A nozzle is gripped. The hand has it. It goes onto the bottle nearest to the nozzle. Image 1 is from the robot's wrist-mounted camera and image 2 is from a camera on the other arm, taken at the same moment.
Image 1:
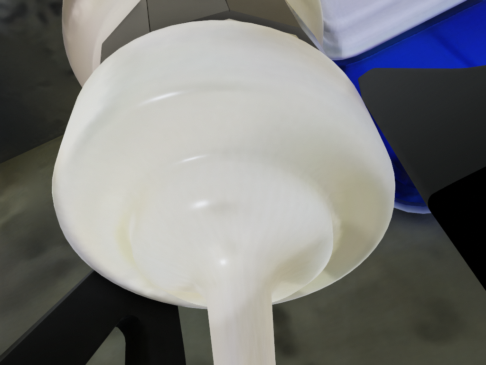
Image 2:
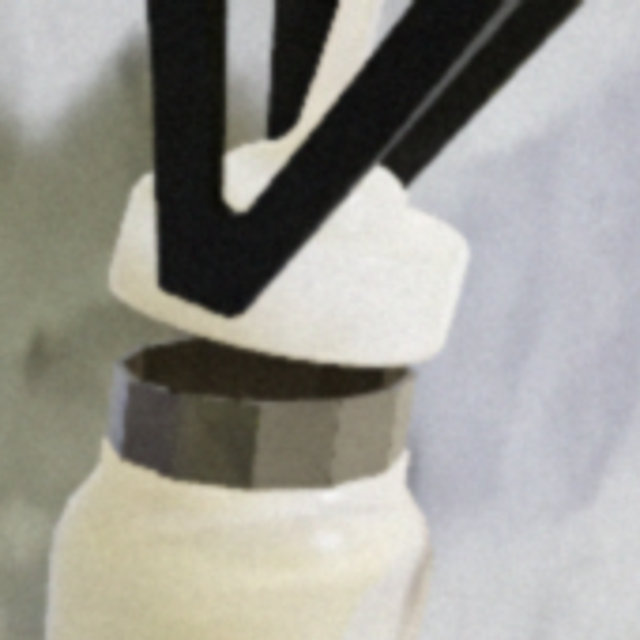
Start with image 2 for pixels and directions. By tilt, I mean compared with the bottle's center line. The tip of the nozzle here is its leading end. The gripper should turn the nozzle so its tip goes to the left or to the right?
So the tip goes to the right.

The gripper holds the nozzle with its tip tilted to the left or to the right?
The tip is tilted to the left.

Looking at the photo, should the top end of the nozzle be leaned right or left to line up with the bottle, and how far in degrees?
Left, 9°
